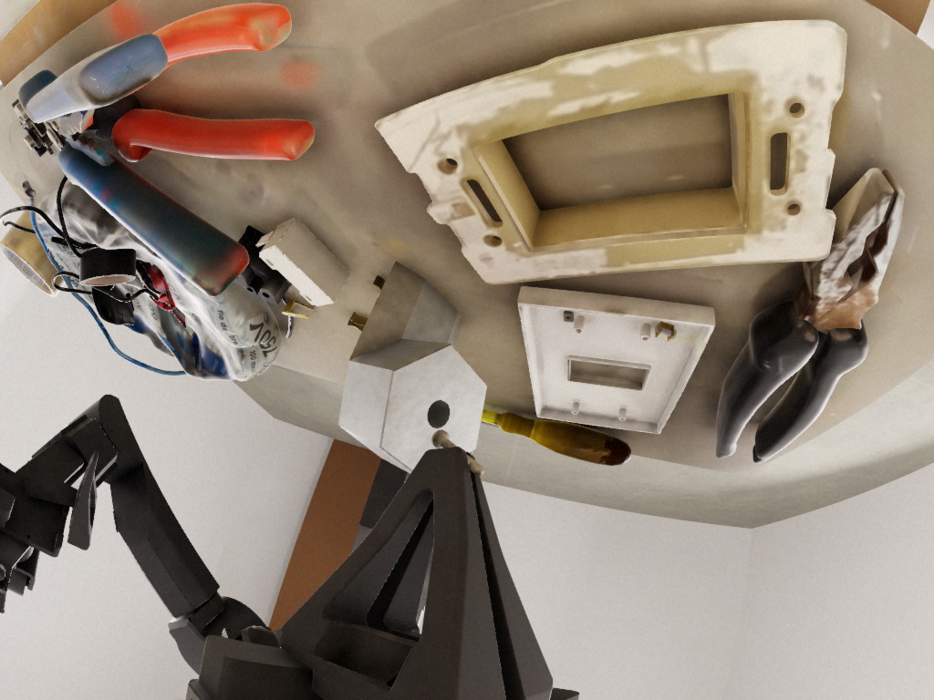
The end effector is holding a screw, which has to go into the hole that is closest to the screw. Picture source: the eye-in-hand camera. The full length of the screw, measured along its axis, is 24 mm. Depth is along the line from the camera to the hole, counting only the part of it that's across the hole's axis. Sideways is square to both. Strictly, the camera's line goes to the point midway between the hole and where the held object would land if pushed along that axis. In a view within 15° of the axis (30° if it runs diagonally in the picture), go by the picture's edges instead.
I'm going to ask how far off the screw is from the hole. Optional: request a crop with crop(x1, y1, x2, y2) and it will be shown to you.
crop(370, 330, 530, 490)
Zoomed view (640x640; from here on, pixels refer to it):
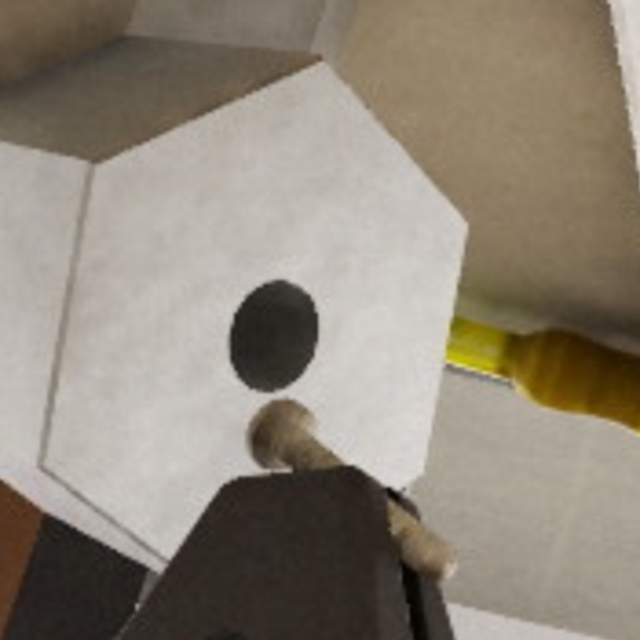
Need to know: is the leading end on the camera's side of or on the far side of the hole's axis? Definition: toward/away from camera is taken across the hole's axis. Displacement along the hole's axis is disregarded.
Camera's side
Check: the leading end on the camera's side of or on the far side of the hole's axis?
Camera's side
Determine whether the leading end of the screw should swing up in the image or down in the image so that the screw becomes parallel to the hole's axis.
Down
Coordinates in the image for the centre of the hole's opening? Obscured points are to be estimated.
(274, 336)
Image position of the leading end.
(271, 427)
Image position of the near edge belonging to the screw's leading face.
(243, 418)
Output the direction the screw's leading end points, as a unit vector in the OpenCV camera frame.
[-0.57, -0.28, 0.77]
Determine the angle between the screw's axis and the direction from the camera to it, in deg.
43
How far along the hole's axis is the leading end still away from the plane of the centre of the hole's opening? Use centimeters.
1.19 cm
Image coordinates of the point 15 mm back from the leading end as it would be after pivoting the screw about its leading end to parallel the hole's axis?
(393, 472)
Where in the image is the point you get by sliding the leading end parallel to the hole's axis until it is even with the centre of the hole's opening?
(188, 395)
